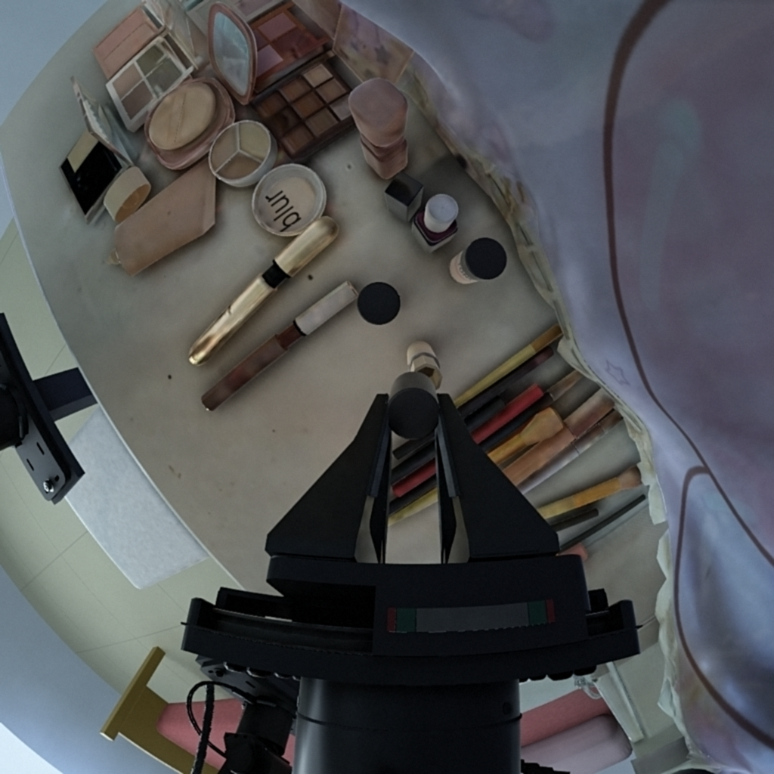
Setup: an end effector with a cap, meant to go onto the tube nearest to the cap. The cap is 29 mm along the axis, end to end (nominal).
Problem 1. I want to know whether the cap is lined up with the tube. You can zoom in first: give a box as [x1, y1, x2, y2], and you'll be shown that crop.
[360, 320, 460, 420]
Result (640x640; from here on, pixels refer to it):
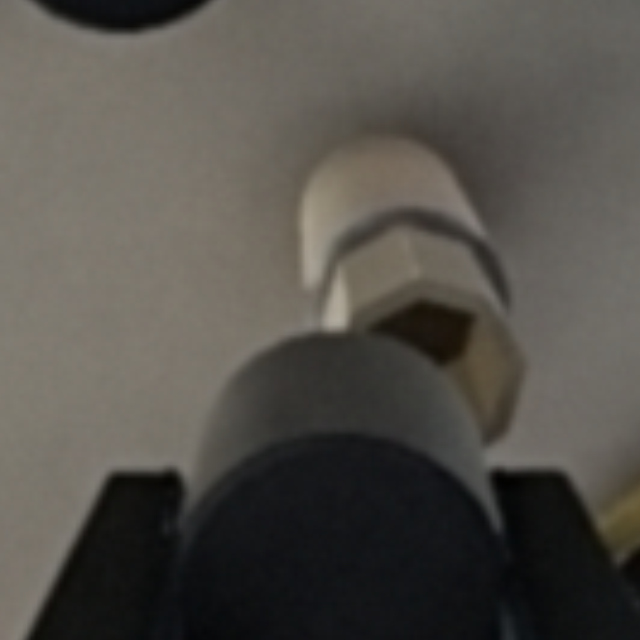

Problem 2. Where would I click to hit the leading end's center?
(339, 468)

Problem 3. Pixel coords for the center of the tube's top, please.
(427, 376)

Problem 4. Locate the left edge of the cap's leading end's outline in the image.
(195, 465)

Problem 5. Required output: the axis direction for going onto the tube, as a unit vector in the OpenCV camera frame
[0.05, -0.23, 0.97]

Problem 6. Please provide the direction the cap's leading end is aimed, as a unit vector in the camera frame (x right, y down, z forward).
[0.07, -0.24, 0.97]

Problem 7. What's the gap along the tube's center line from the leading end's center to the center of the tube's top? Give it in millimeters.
Unclear from nearly end-on: probably 6 to 24 mm. A side view would help.

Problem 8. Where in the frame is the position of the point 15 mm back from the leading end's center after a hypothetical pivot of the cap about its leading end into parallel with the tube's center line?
(345, 531)

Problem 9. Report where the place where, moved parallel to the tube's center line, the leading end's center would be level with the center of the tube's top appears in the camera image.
(334, 408)

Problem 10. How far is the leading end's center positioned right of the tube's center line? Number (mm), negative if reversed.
-7

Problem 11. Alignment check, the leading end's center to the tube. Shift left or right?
Right

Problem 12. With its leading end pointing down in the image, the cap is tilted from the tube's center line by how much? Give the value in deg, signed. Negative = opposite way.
0

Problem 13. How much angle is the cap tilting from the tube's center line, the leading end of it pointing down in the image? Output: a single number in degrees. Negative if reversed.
0

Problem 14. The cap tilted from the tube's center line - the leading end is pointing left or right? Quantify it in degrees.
1° right

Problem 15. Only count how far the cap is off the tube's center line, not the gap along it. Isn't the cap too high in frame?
No
